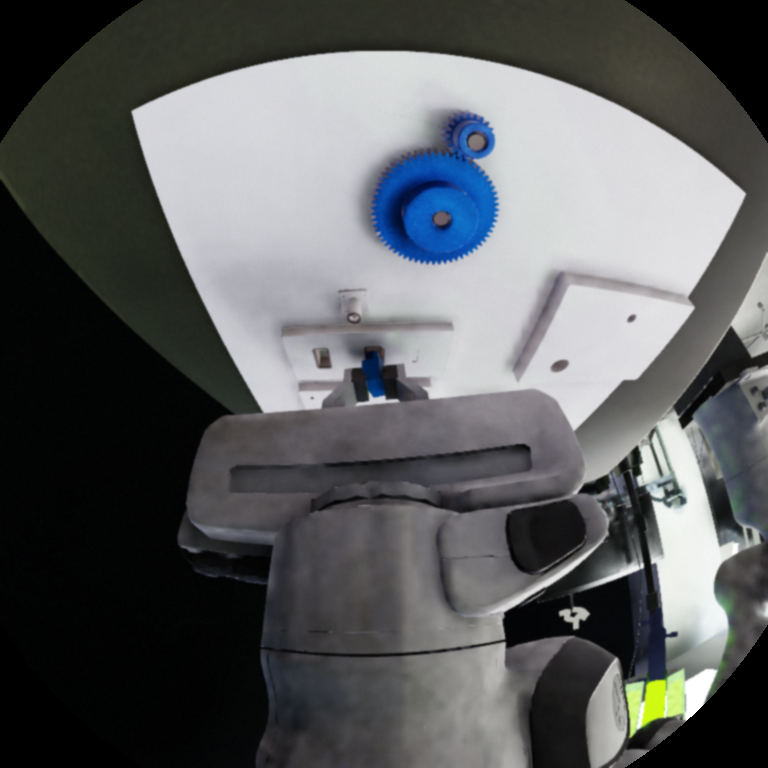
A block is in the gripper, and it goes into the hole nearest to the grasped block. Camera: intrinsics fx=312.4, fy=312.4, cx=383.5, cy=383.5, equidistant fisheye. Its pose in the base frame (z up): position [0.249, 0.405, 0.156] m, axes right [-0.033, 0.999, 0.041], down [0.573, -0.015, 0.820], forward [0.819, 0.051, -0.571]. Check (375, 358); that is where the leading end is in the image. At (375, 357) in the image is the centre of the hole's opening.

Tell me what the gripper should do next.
Twist the block 19° clockwise, as seen from its back end. Then guide it straight in.
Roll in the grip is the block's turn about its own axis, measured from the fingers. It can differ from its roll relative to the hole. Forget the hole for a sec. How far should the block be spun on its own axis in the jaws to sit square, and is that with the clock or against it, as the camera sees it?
15 degrees with the clock
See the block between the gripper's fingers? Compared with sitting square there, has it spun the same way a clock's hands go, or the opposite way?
It has spun the opposite way to a clock's hands, by 15°.
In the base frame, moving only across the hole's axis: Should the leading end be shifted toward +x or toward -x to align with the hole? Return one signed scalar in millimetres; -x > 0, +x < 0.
0.6
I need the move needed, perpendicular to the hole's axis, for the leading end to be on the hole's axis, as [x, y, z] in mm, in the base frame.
[-0.6, 0.0, 0.0]
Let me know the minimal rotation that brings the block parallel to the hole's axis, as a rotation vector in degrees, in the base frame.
[1, 0, 0]
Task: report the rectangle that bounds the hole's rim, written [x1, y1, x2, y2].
[366, 347, 383, 365]
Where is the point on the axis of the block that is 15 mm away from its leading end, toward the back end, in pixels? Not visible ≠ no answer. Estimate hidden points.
(376, 375)
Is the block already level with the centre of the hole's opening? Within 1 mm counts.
yes
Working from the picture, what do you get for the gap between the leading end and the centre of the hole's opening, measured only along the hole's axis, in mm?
0.5
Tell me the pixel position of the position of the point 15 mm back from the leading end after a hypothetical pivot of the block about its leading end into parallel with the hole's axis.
(375, 375)
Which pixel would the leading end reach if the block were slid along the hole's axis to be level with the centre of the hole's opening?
(375, 357)
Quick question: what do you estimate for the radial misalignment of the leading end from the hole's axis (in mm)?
0.6
